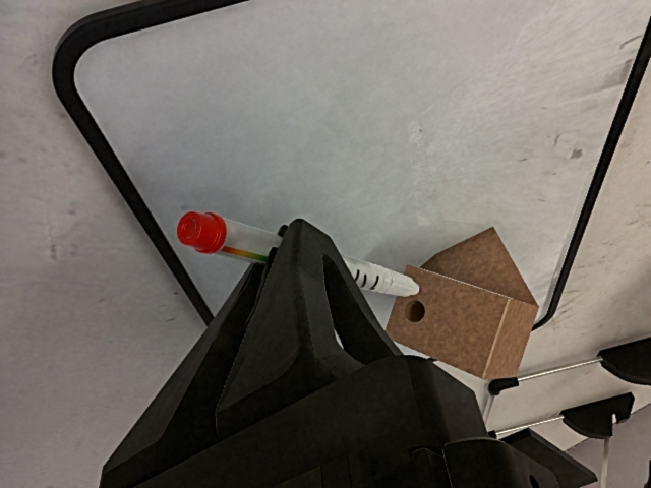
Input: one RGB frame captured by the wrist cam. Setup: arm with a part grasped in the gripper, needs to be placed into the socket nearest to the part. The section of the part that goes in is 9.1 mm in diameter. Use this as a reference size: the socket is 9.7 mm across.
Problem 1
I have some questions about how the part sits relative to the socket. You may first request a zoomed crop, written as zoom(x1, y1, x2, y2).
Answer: zoom(360, 230, 470, 340)
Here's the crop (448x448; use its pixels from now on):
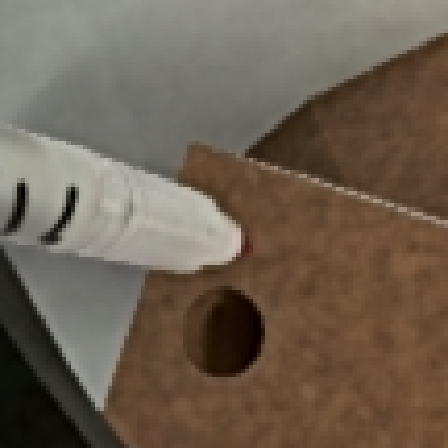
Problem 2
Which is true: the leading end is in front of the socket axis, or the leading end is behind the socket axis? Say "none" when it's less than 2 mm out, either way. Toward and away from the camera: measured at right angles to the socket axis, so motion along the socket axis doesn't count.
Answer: in front
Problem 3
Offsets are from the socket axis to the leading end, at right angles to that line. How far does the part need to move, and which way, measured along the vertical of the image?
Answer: 9.1 mm toward the bottom
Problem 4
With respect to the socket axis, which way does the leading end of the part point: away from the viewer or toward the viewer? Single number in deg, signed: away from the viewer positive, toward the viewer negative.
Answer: 1
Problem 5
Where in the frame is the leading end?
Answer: (245, 247)
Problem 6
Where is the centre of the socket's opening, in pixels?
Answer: (222, 332)
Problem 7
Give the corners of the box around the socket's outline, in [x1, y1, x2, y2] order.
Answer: [181, 287, 264, 378]
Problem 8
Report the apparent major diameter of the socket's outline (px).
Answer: 92 px
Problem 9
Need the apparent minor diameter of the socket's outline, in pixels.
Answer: 83 px
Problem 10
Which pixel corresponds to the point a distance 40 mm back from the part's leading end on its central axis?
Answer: (58, 197)
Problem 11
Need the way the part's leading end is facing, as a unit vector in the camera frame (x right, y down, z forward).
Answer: [0.54, 0.18, 0.82]
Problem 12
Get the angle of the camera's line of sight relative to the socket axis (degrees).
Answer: 25°
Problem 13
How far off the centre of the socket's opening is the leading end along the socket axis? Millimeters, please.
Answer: 12.8 mm
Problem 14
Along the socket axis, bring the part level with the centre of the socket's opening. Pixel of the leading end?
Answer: (297, 259)
